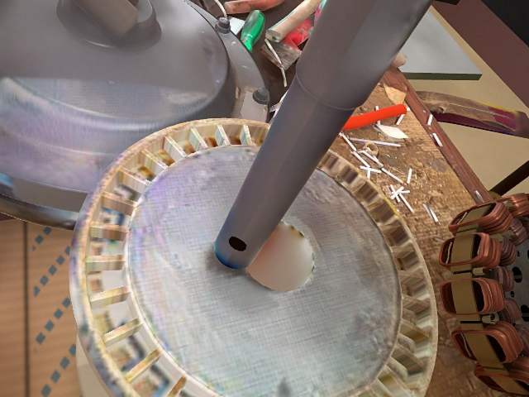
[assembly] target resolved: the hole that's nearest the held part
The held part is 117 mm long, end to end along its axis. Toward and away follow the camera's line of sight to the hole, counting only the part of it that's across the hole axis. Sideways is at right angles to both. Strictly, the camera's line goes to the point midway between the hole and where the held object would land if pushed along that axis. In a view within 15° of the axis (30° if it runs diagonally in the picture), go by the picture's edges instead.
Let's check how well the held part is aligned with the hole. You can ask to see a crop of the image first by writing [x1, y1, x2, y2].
[50, 60, 350, 360]
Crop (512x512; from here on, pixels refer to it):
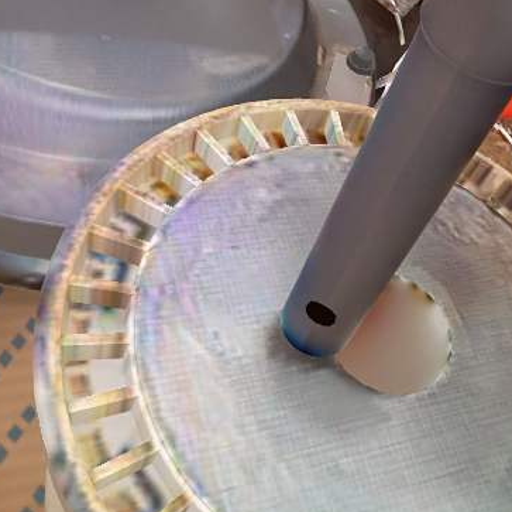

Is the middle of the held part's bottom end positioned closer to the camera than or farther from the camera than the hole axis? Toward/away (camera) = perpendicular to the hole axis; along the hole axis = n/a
Closer
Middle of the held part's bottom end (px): (315,324)
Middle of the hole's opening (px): (389,329)

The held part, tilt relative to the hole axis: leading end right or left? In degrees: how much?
0.8 degrees right

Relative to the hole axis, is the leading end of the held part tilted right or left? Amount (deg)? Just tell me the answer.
0.8 degrees right
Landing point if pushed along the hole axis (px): (315,325)
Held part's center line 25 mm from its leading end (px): (358,250)
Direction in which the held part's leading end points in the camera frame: [-0.33, 0.58, 0.75]

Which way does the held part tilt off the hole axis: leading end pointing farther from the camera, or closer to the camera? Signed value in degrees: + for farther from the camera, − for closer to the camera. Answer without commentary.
-0.1
